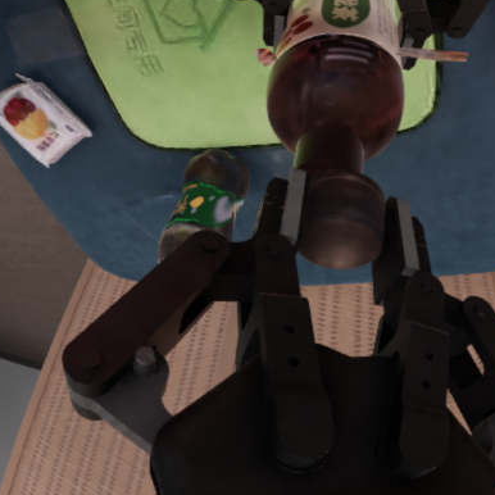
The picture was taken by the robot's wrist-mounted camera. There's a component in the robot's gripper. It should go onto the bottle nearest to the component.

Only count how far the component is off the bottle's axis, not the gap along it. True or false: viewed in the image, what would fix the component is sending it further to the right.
False

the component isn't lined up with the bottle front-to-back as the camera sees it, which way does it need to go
forward, toward the camera

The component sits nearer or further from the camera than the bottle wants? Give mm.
Further, 2.4 mm.
